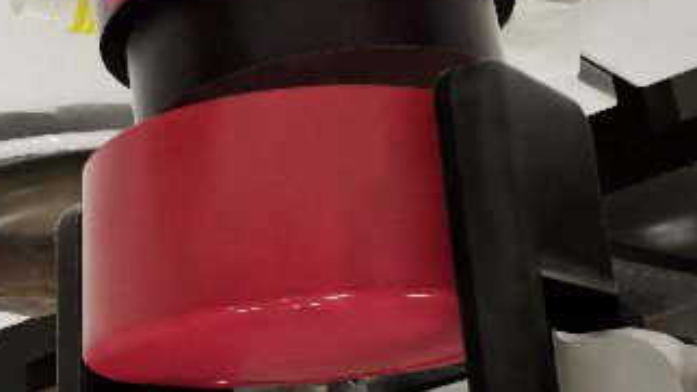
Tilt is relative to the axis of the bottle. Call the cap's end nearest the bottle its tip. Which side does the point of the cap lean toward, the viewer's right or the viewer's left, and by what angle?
The viewer's right, 5.0°
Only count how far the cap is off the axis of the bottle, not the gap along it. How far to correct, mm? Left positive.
-2 mm
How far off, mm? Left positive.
2 mm
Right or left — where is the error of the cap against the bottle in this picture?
Left
